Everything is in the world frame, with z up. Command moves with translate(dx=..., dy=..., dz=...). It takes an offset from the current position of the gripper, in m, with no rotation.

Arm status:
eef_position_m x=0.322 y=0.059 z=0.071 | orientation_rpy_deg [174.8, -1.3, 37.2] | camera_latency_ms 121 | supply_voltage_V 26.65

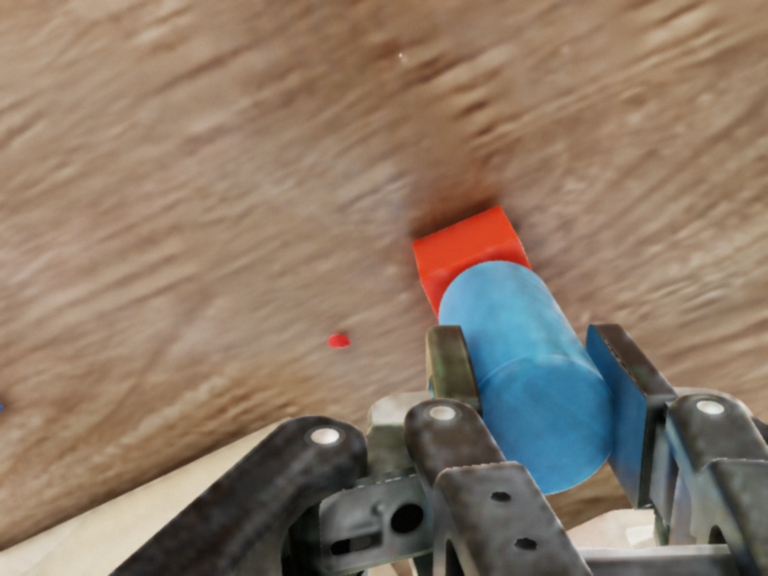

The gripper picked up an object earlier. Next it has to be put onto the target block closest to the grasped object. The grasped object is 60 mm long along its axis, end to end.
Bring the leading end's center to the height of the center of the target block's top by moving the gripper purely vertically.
translate(dx=0.000, dy=0.000, dz=-0.006)
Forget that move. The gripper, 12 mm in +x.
translate(dx=0.012, dy=0.000, dz=0.000)
